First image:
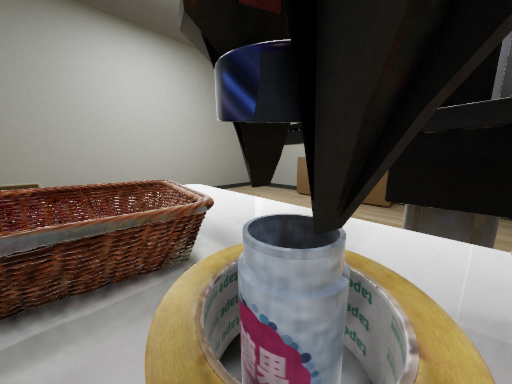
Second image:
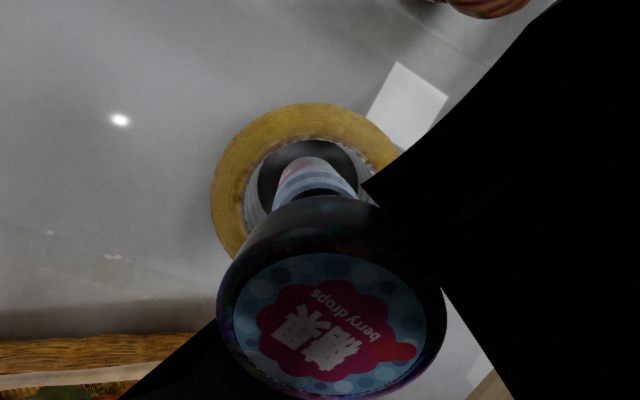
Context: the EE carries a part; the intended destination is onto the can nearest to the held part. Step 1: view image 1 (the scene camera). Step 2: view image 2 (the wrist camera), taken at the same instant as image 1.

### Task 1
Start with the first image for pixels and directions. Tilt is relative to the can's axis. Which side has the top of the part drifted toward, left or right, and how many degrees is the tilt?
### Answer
Right, 3°
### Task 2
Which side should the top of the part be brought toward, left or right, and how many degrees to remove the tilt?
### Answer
Left, 3°
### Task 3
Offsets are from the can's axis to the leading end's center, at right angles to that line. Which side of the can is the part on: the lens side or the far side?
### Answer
the lens side
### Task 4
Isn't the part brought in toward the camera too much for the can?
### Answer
Yes
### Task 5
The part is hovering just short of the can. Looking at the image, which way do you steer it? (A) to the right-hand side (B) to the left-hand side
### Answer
A
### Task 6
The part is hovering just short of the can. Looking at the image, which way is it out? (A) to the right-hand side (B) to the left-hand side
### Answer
B
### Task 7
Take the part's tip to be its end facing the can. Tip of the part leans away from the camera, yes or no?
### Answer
Yes
